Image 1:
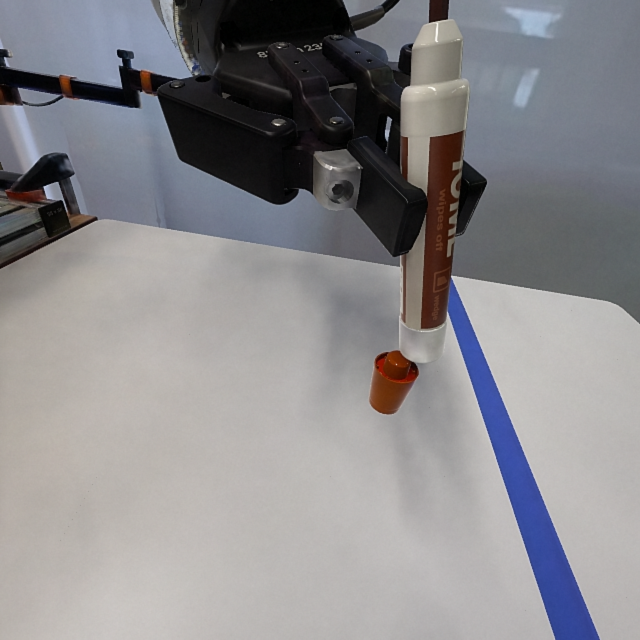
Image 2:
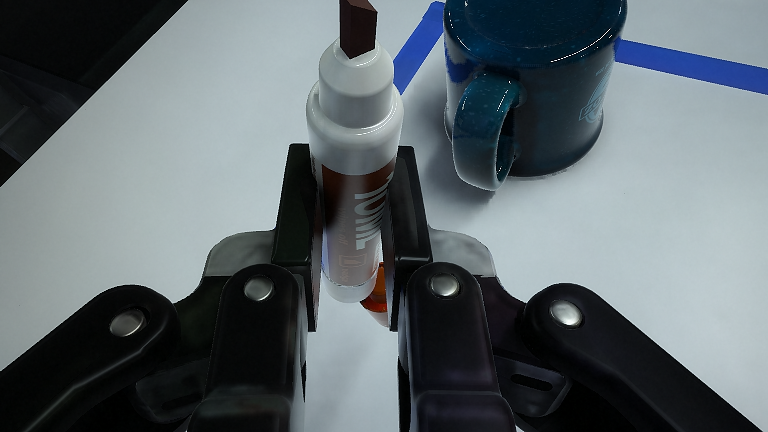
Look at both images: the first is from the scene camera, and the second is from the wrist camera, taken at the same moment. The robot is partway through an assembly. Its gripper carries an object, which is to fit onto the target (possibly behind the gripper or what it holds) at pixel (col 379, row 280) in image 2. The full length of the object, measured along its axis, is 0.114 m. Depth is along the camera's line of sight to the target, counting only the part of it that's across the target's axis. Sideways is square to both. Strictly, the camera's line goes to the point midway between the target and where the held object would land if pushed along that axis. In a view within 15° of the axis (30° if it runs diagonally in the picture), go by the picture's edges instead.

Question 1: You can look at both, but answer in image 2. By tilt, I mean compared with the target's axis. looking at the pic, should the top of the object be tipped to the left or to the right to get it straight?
left
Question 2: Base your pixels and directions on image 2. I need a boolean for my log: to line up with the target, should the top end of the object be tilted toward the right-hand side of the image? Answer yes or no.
no
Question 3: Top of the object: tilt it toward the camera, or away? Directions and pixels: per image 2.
Away
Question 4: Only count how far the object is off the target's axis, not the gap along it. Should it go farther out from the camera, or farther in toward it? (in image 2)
Farther in toward the camera, 4.4 mm.
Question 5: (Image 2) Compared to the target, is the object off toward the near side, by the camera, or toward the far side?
Toward the far side, 4.4 mm.
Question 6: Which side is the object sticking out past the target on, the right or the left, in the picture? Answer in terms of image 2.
left
